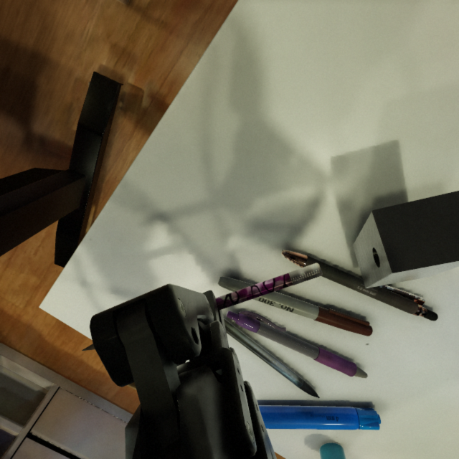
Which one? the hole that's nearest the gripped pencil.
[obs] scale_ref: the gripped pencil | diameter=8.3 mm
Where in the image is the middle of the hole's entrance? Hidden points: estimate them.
x=376, y=257
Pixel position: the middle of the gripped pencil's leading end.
x=320, y=268
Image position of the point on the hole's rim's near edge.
x=378, y=257
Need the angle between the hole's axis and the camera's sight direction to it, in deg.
77.2 degrees
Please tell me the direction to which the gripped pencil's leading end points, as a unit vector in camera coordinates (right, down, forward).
[0.93, -0.35, -0.13]
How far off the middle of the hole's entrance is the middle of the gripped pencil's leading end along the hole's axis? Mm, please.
32 mm
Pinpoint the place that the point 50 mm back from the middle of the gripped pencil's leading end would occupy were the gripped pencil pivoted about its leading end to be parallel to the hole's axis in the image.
x=240, y=284
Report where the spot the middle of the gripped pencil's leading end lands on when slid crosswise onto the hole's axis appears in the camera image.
x=320, y=268
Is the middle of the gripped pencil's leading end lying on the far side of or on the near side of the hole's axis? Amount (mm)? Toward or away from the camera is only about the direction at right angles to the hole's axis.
Unclear from this view: probably between 7 mm to the near side and 4 mm to the far side. A closer look or another angle would help.
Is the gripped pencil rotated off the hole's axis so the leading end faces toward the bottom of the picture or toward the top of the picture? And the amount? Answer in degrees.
Up, 7.7 degrees
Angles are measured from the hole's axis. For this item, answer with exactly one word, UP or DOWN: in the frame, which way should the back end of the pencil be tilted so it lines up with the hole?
UP
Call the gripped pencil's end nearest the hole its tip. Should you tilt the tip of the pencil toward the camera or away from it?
toward
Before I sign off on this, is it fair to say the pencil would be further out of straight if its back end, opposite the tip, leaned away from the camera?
No
